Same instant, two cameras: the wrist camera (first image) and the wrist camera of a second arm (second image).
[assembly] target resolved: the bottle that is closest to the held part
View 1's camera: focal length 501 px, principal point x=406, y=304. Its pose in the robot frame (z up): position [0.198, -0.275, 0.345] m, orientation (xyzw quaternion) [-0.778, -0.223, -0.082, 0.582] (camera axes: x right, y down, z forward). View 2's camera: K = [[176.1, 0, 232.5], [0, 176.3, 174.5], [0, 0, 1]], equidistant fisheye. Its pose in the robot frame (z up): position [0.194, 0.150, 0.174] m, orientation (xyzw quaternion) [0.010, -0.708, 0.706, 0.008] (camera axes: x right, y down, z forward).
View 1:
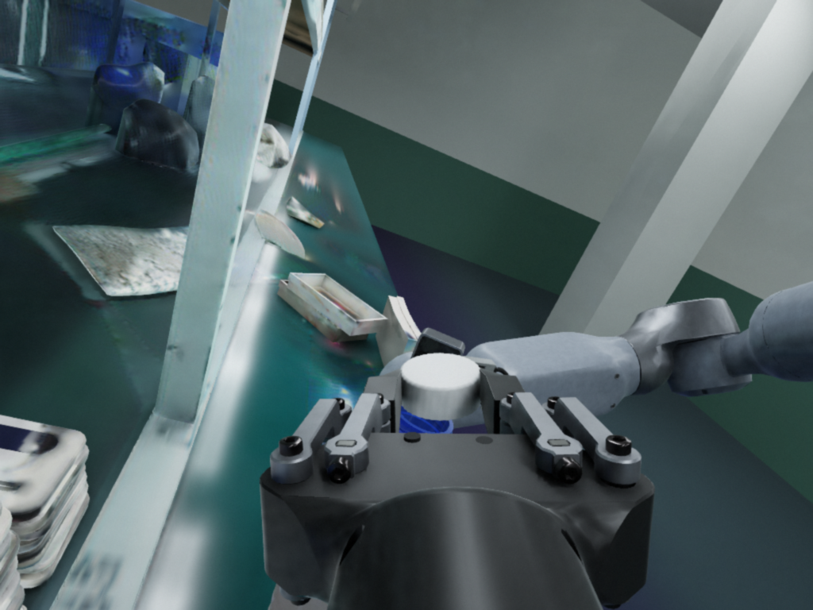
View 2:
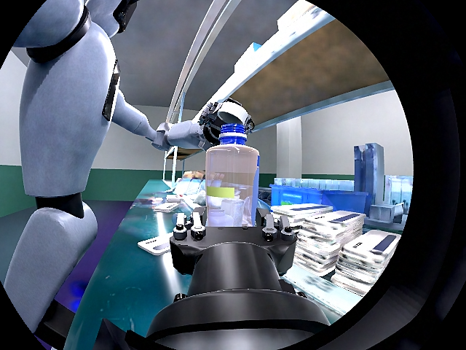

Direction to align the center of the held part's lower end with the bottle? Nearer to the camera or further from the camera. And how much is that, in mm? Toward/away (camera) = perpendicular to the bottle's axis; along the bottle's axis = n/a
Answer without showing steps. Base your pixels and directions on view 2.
4.3 mm further

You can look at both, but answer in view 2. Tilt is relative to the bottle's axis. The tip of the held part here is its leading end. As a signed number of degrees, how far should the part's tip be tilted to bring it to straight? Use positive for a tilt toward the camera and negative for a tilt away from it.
-6°

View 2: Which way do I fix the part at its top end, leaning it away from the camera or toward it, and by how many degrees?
Toward the camera, 6°

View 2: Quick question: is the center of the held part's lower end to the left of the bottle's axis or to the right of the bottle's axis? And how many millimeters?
3.9 mm left

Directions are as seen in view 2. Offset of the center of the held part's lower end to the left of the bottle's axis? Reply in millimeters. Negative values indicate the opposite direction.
+3.9

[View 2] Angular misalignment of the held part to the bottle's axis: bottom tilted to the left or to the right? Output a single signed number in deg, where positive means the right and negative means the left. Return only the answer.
-23

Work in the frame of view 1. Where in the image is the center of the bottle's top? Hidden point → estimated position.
x=423, y=413

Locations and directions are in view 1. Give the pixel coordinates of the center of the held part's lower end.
x=440, y=399

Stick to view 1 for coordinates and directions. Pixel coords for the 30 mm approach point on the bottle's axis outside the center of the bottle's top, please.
x=450, y=358

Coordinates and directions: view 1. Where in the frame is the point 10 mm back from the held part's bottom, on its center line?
x=440, y=379

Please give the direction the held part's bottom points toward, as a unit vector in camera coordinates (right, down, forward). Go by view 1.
[0.02, 0.95, 0.32]

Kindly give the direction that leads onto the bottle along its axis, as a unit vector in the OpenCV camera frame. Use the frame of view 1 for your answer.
[-0.39, 0.87, 0.31]

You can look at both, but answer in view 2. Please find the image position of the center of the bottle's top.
x=233, y=126

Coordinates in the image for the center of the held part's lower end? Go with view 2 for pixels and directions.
x=230, y=119

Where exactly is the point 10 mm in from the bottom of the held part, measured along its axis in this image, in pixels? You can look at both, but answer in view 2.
x=233, y=113

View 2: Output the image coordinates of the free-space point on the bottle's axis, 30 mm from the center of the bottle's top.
x=233, y=105

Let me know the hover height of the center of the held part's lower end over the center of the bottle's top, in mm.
8.1

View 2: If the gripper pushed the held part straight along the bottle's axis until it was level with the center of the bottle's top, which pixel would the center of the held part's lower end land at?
x=230, y=125

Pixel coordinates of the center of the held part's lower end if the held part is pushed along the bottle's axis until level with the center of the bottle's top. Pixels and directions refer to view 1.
x=433, y=413
